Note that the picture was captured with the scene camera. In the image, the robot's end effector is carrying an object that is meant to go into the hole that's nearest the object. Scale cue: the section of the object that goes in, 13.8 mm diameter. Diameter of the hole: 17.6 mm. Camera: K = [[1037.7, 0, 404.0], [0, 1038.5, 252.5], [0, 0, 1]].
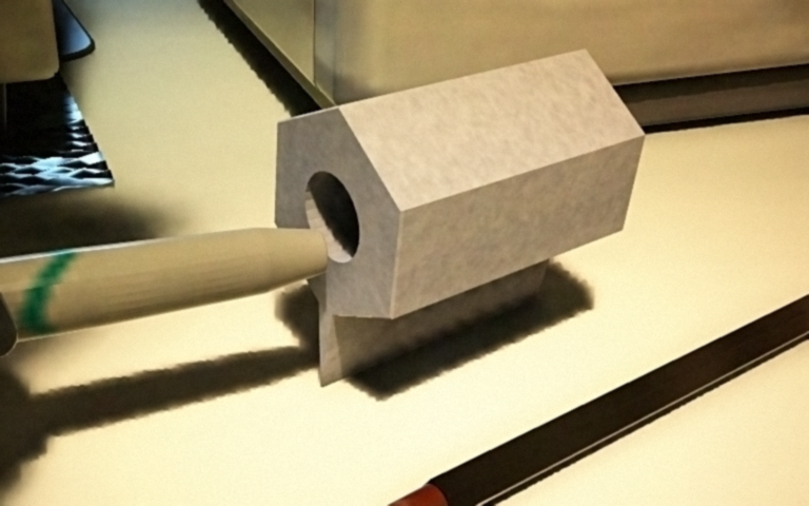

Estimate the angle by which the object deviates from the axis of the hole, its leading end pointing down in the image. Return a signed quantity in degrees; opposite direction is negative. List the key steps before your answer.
Leading end at [320, 251]
50 mm back along its center line: [45, 294]
If it were straight, that would be at [65, 333]
The difference has a component of 43.7 px up in the image
At about 6.05 px/mm, that's 43.7 / 6.05 = 7.2 mm
Its rear end leans asin(7.2 / 50) = 8° that way, so its leading end points down in the image
Answer: 8
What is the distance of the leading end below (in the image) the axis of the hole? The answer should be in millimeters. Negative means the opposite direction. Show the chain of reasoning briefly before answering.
Leading end at [320, 251], hole at [331, 217]
Gap along the axis ≈ 2.3 mm
Pushed straight in, it lands at [330, 247]
Its miss has a component of 29.0 px down in the image
Scale that way ≈ 5.3 px/mm
Offset = 29.0 / 5.3 = 5.5 mm
Answer: 5.5
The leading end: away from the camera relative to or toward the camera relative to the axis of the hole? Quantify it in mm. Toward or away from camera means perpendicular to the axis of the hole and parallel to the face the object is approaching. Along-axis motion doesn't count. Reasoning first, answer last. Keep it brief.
Leading end at [320, 251], hole at [331, 217]
Gap along the axis ≈ 2.3 mm
Pushed straight in, it lands at [330, 247]
Its miss has a component of 10.1 px away from the camera
Scale that way ≈ 2.72 px/mm
Offset = 10.1 / 2.72 = 3.7 mm
Answer: away, 3.7 mm
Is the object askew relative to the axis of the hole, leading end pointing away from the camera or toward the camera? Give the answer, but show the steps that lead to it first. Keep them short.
If it were straight, the object would be seen about 60° from end-on
It's seen about 70° from end-on
Its rear end leans 70 - 60 = 10° away from the camera, so its leading end points toward the camera
Answer: toward
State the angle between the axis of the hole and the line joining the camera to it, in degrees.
59 degrees
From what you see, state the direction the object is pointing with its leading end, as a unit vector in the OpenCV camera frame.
[0.90, -0.15, 0.41]
